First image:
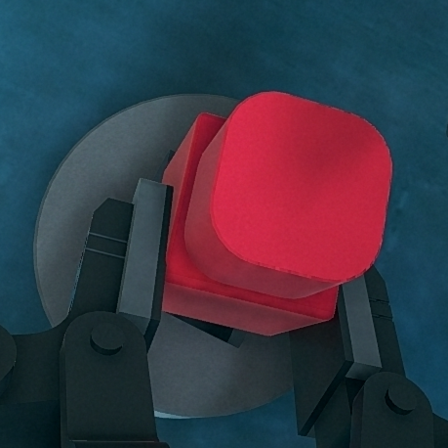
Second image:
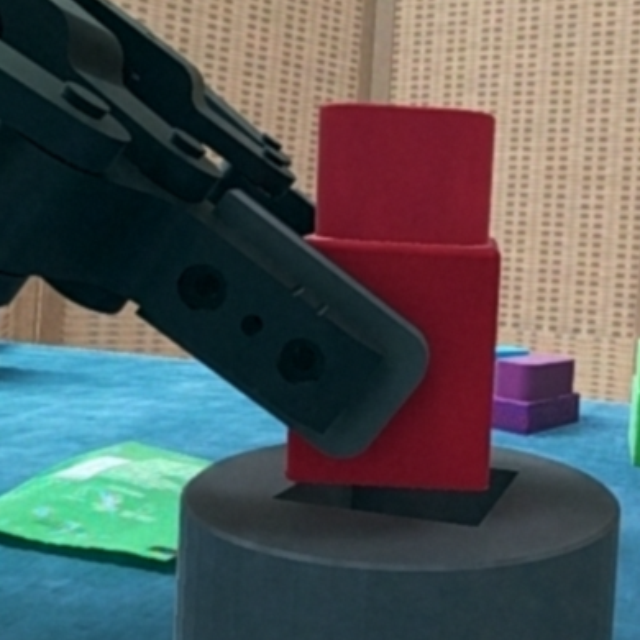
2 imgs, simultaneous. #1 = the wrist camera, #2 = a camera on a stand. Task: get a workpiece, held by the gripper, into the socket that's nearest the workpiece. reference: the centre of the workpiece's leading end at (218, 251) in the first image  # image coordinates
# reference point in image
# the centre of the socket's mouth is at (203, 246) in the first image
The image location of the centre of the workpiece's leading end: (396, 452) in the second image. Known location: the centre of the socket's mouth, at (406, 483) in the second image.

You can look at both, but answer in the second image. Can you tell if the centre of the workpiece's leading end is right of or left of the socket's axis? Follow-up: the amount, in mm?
Left, 2 mm

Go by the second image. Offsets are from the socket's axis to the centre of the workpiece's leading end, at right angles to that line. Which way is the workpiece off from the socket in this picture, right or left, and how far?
Left, 2 mm

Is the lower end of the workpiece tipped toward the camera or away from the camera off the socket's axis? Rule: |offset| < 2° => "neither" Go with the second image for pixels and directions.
Away

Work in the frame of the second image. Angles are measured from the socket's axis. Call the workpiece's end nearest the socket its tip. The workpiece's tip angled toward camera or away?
away

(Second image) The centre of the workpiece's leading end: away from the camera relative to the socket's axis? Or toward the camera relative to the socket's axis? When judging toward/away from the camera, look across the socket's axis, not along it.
Toward

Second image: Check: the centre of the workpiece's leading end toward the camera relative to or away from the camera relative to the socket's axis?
Toward

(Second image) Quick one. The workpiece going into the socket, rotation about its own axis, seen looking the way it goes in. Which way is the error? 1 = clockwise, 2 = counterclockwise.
2

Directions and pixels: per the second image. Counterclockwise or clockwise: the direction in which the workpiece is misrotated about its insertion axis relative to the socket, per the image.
counterclockwise

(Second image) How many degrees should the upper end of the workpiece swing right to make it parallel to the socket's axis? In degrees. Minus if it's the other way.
0.7

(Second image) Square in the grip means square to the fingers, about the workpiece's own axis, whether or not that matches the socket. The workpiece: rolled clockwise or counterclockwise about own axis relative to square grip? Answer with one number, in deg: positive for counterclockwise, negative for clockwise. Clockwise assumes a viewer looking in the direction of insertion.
-0.9
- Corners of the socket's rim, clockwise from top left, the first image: (169, 148), (300, 215), (239, 349), (99, 279)
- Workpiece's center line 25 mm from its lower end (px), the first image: (248, 228)
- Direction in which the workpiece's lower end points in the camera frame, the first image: [-0.27, 0.22, 0.94]
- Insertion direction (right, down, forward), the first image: [-0.18, 0.25, 0.95]
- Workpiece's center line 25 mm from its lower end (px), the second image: (402, 310)
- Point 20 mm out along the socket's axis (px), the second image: (413, 372)
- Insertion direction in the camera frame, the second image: [-0.06, 1.00, 0.03]
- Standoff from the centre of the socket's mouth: 6 mm
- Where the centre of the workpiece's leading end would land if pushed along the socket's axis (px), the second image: (394, 487)
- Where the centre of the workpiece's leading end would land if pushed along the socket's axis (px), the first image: (214, 257)

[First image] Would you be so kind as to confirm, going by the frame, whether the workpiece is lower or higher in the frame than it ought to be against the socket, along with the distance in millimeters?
Lower, 2 mm

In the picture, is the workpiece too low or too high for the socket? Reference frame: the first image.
It's too low in the picture.
